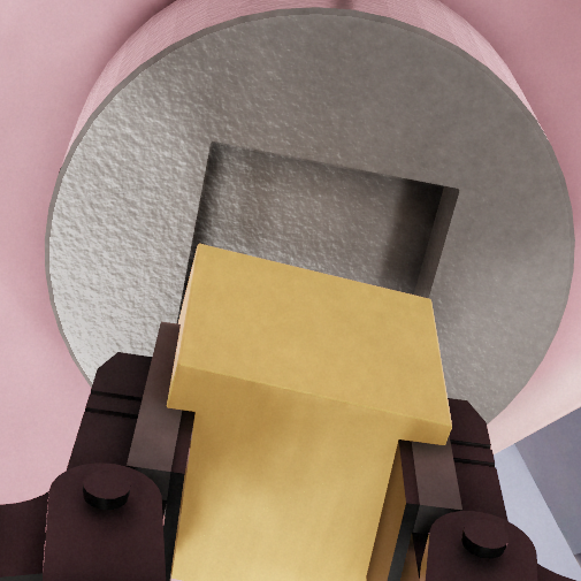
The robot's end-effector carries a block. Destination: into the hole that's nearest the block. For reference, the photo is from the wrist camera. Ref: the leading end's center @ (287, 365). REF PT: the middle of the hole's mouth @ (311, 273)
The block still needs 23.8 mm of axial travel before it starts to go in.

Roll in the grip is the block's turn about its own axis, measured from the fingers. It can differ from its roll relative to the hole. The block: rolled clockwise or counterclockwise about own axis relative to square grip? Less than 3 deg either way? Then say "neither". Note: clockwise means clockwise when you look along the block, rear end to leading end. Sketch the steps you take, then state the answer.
Across its leading end, its midline runs from (173, 339) to (399, 391)
Square in the fingers, that would run from (172, 349) to (401, 381)
So it's rolled about 6° clockwise
Answer: clockwise
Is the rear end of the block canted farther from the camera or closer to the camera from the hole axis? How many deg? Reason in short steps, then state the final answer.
Leading end at (287, 365)
30 mm back along its center line: (284, 486)
If it were straight, that would be at (291, 481)
The difference has a component of 4.1 px farther from the camera
At about 6.45 px/mm, that's 4.1 / 6.45 = 0.6 mm
Its rear end leans asin(0.6 / 30) = 1° that way, so its leading end points closer to the camera
Answer: farther, 1 deg
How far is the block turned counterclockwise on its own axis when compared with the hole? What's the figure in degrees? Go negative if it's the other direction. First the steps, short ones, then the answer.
Across its leading end, its midline runs from (173, 339) to (399, 391)
Matched to the hole, that would run from (172, 344) to (400, 386)
So it's rolled about 3° clockwise
Answer: -3
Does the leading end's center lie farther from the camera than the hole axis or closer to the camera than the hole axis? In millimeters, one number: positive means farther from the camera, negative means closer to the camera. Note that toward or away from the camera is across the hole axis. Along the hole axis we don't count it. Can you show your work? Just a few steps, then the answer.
Leading end at (287, 365), hole at (311, 273)
Gap along the axis ≈ 23.8 mm
Pushed straight in, it lands at (285, 293)
Its miss has a component of 18.9 px farther from the camera
Scale that way ≈ 5.53 px/mm
Offset = 18.9 / 5.53 = 3.4 mm
Answer: 3.4
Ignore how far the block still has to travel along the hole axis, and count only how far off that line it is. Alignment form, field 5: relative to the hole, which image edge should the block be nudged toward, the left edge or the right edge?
Right edge
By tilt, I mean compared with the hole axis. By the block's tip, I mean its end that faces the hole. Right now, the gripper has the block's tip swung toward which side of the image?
Right
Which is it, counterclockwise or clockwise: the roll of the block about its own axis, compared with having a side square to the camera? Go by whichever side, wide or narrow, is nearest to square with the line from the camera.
clockwise
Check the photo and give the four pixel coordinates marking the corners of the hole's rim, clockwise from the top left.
(211, 140), (460, 189), (401, 391), (171, 352)
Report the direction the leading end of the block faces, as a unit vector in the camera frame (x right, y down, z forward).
[0.00, -0.51, 0.86]
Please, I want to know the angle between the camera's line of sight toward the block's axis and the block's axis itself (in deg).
31 deg
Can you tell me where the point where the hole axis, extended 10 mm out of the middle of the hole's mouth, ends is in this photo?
(313, 301)
